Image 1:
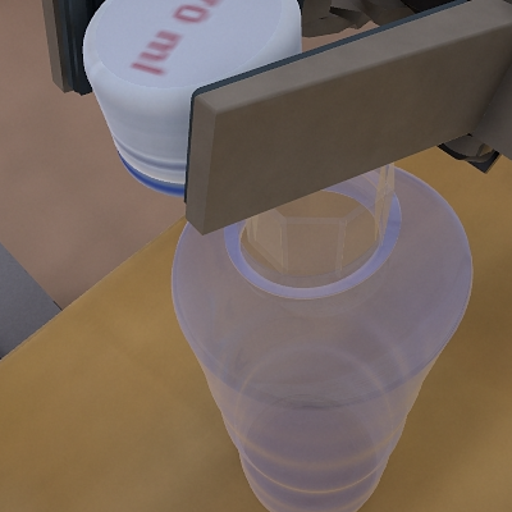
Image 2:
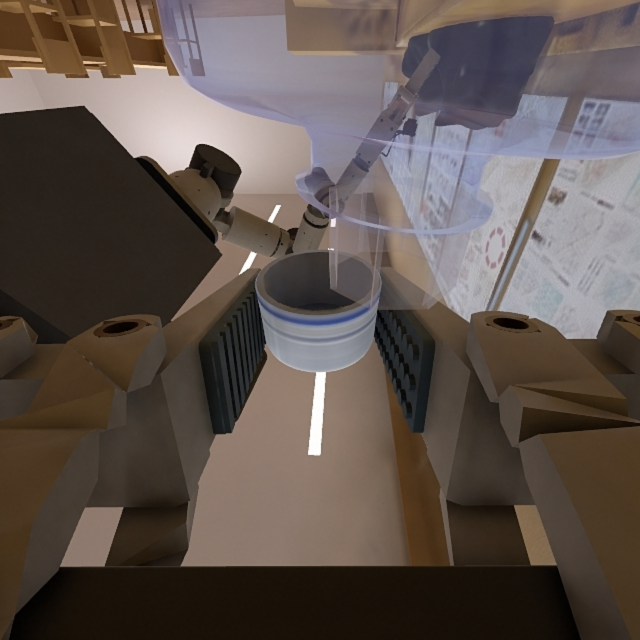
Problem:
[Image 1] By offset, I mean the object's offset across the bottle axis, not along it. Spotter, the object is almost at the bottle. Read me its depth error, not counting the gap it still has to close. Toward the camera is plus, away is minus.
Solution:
-6.5 mm
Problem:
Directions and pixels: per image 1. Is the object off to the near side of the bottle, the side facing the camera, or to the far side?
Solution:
far
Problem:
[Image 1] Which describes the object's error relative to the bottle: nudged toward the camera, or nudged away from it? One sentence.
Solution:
It's nudged away from the camera.
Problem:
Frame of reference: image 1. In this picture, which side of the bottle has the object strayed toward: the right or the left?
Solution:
It has strayed toward the left.
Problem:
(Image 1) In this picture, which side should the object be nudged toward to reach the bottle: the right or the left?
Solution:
It should be nudged toward the right.
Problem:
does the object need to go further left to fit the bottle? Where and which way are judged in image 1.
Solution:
no
